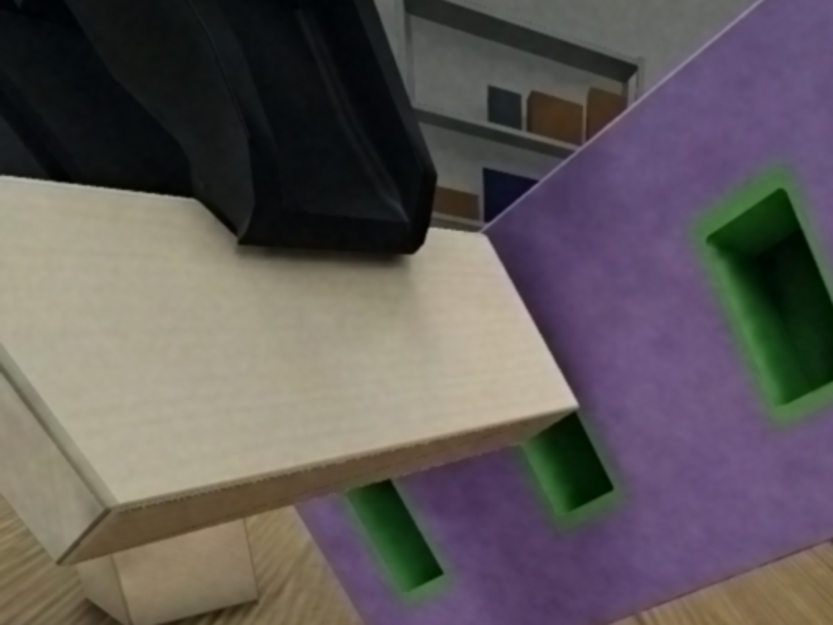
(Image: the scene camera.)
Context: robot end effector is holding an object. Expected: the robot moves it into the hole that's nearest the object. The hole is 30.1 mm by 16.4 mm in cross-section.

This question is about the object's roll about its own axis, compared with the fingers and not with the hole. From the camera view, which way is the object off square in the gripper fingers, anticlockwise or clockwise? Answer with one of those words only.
clockwise
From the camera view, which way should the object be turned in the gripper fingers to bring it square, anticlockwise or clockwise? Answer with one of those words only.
anticlockwise
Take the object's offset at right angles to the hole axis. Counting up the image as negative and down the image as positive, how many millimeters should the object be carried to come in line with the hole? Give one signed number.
+16.5 mm
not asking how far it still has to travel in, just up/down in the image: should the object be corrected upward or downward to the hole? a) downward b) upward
a
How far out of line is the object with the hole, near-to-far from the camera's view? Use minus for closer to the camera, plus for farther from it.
-9.6 mm
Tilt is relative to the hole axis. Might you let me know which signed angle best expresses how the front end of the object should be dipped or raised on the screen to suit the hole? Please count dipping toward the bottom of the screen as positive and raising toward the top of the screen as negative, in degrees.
+4°
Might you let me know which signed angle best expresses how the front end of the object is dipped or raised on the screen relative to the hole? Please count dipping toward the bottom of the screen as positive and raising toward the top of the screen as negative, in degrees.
-4°
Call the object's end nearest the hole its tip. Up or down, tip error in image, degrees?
Up 4°
